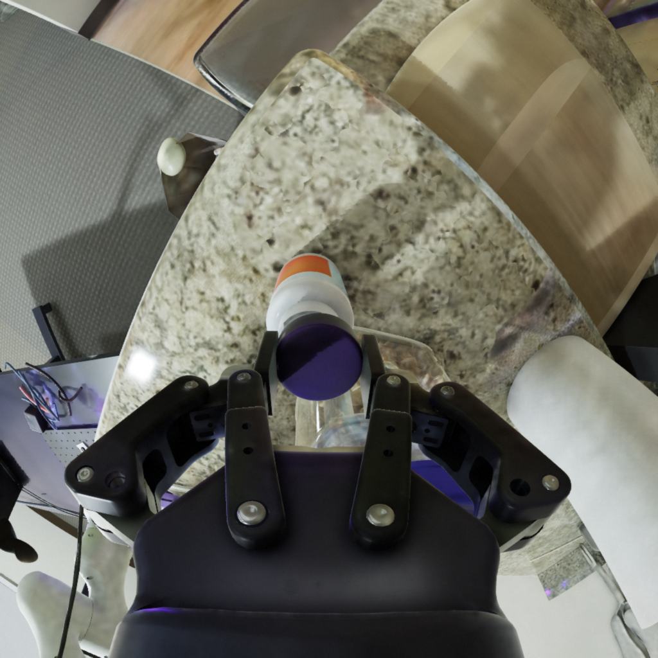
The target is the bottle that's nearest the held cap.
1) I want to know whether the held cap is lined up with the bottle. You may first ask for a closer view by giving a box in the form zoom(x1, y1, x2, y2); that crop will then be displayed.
zoom(230, 290, 360, 420)
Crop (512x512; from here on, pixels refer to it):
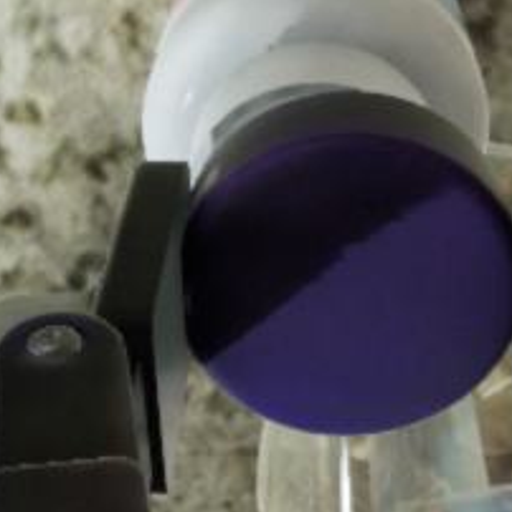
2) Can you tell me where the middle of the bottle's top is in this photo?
[316, 205]
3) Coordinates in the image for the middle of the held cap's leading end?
[346, 239]
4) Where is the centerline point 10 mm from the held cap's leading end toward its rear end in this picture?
[350, 281]
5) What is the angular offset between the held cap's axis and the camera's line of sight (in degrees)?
29 degrees
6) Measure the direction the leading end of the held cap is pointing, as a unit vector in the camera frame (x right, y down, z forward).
[-0.07, -0.42, 0.91]
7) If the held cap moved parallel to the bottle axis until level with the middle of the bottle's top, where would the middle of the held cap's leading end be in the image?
[345, 205]
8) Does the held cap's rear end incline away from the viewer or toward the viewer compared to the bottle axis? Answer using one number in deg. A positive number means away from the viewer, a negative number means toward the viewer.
0
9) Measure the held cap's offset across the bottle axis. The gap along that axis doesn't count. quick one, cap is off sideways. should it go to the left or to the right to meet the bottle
to the left
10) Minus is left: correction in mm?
-3.7 mm
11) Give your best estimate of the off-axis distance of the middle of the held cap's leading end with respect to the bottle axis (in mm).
3.7 mm
